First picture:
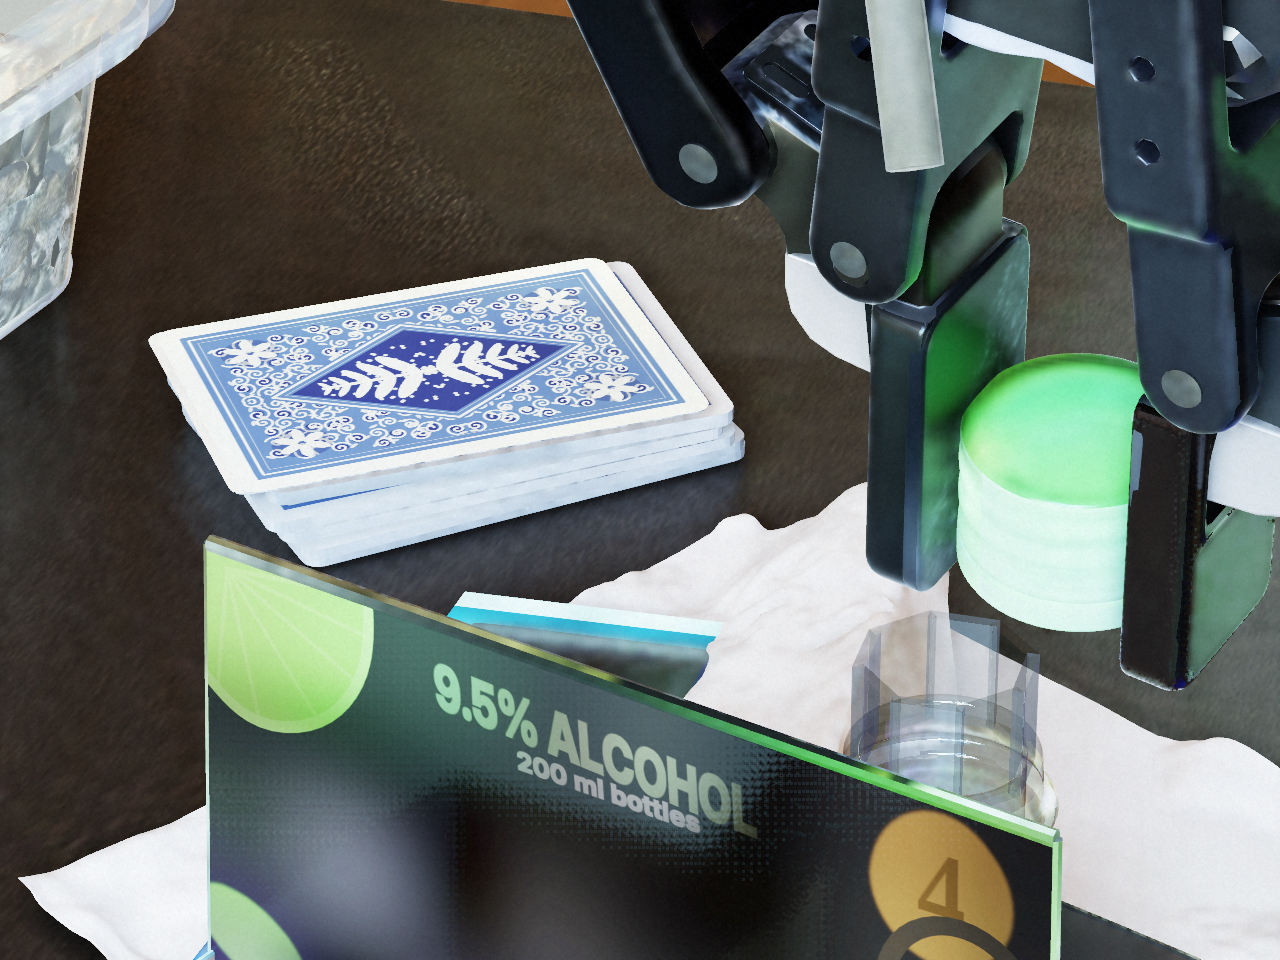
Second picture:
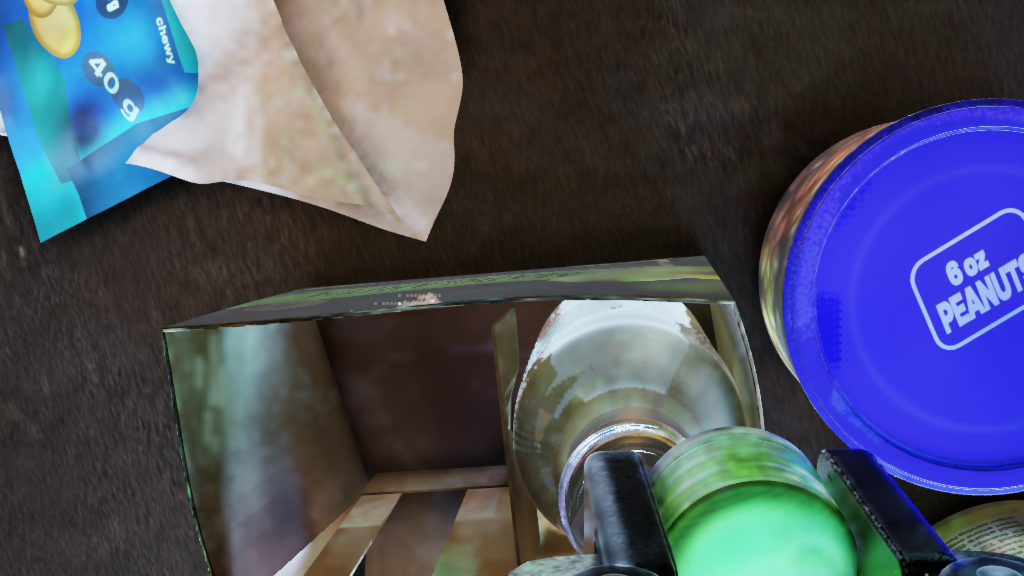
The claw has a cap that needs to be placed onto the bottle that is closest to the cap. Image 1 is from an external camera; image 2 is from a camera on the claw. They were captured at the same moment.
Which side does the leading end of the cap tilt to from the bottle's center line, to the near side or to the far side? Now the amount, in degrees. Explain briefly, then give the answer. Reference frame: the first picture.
If it were straight, the cap would be seen about 59° from end-on
It's seen about 48° from end-on
Its back end leans 59 - 48 = 11° to the near side, so its leading end points to the far side
=> 11° to the far side

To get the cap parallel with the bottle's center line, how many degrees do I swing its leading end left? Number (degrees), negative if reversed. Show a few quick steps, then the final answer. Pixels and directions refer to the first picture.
Leading end at (1076, 552)
10 mm back along its center line: (1079, 481)
If it were straight, that would be at (1080, 471)
The difference has a component of 1.0 px left
At about 9.47 px/mm, that's 1.0 / 9.47 = 0.1 mm
Its back end leans asin(0.1 / 10) = 1° that way, so its leading end points right
=> 1

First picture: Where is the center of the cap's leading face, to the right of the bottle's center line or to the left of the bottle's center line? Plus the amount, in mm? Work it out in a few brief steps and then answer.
Leading end at (1076, 552), bottle at (946, 660)
Gap along the axis ≈ 14.1 mm
Pushed straight on, it lands at (1071, 662)
Its miss has a component of 125.4 px right
Scale that way ≈ 9.22 px/mm
Offset = 125.4 / 9.22 = 13.6 mm
=> 13.6 mm right
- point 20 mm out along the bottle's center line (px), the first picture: (951, 503)
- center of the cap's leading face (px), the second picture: (730, 514)
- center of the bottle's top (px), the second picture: (640, 533)
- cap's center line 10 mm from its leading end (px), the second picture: (744, 548)
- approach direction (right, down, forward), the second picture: [0.07, -0.10, 0.99]
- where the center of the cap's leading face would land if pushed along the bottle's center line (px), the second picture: (719, 487)

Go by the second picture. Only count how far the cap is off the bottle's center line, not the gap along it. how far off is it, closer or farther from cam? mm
closer, 4.2 mm

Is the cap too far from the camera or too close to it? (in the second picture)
Too close to the camera, by 4.2 mm.

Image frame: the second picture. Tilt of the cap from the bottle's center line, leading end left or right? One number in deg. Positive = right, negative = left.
-2

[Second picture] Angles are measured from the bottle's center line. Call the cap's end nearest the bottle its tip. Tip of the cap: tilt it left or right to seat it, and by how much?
Right by 2°
